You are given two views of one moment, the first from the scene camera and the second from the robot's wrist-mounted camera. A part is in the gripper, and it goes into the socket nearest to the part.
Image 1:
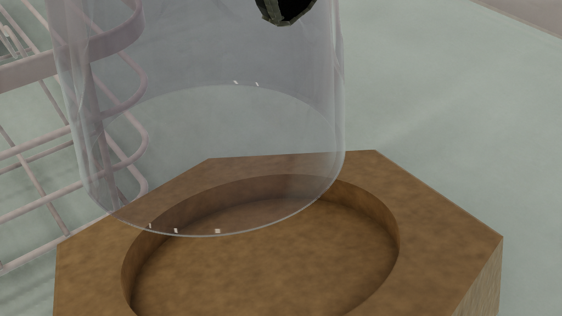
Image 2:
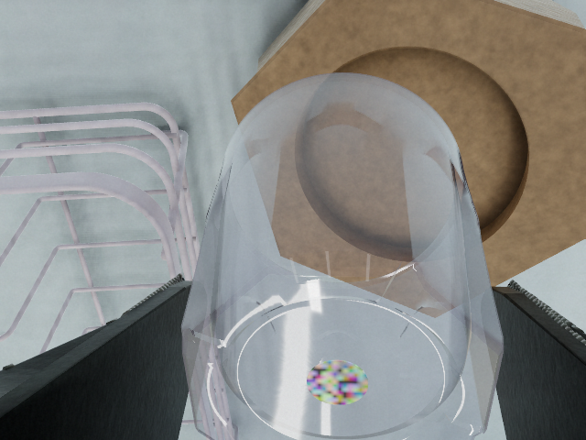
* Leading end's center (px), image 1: (215, 147)
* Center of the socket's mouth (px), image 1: (259, 239)
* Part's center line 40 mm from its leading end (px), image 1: (203, 25)
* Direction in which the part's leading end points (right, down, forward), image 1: [0.01, 0.80, 0.60]
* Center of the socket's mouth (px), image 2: (404, 164)
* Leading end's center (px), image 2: (340, 190)
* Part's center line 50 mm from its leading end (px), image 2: (338, 276)
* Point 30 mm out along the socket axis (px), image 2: (390, 200)
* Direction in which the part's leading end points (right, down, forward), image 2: [0.08, -0.50, 0.86]
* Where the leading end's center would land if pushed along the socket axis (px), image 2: (357, 159)
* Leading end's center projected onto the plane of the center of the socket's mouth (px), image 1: (230, 218)

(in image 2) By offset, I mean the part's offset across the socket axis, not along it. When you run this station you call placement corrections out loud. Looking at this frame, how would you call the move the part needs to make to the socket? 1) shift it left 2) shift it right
2

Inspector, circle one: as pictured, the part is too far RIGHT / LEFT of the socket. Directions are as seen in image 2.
Left

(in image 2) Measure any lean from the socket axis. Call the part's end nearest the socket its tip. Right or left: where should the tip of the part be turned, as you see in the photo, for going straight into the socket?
right

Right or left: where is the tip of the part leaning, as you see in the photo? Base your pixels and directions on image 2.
left

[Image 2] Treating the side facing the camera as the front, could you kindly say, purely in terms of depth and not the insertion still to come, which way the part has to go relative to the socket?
Toward the front
